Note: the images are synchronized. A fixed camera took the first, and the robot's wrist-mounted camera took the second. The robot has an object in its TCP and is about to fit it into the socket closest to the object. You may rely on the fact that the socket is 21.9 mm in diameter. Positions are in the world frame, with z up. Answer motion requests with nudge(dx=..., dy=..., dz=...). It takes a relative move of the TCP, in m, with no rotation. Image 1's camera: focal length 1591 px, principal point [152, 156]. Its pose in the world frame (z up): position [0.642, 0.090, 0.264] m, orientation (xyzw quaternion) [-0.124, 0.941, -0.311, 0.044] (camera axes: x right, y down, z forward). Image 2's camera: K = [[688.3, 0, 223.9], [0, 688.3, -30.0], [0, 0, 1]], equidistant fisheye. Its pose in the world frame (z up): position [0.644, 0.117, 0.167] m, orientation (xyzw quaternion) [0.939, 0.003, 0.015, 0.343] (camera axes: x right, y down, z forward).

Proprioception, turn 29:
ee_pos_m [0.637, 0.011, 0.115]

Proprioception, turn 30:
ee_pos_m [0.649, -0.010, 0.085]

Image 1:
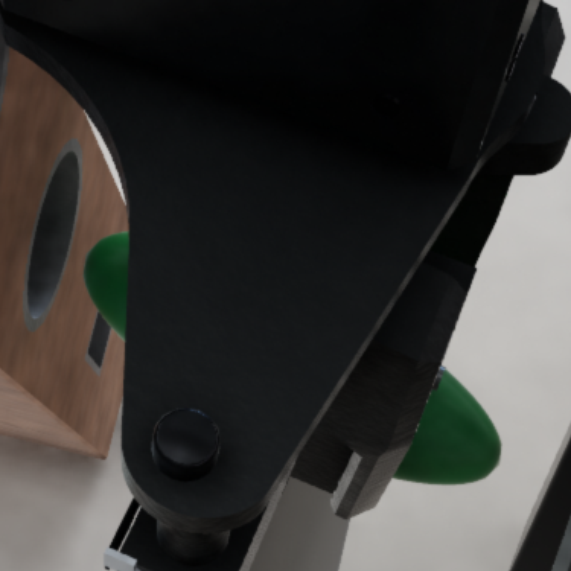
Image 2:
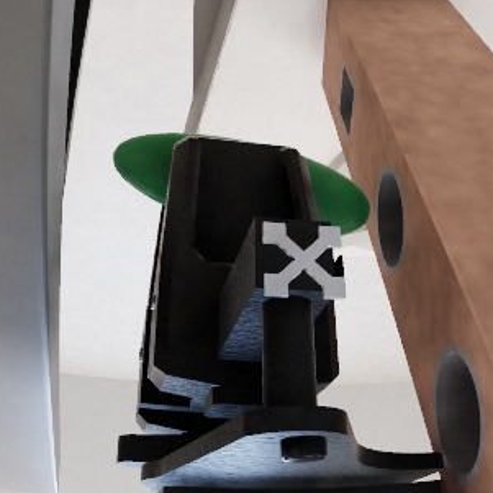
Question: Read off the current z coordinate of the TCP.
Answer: 0.085 m
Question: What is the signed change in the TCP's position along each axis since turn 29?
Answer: [0.012, -0.021, -0.030]
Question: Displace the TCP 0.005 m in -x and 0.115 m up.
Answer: nudge(dx=-0.005, dy=0.000, dz=0.115)
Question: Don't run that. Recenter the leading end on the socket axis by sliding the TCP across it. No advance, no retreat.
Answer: nudge(dx=0.000, dy=-0.001, dz=0.001)
